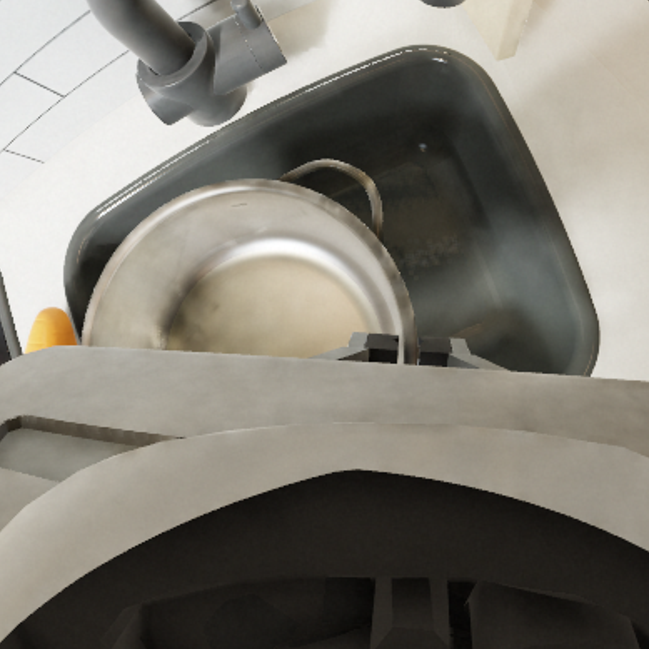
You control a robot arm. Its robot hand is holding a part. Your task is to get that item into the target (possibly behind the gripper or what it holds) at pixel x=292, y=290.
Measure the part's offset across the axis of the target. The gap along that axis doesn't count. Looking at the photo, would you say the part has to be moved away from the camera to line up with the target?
No
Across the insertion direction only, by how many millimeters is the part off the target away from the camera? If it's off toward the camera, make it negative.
+11 mm
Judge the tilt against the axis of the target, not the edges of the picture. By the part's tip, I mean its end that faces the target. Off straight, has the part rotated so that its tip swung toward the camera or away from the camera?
Away from the camera
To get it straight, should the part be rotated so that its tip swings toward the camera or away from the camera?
Toward the camera
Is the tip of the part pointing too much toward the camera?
No
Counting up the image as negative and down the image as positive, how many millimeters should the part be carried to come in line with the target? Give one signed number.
-30 mm
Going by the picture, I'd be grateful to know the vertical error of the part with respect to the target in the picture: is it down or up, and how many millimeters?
Down, 30 mm
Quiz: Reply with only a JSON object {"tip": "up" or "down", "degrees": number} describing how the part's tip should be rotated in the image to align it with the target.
{"tip": "up", "degrees": 8}
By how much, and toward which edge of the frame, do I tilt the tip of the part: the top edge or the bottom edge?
8° toward the top edge
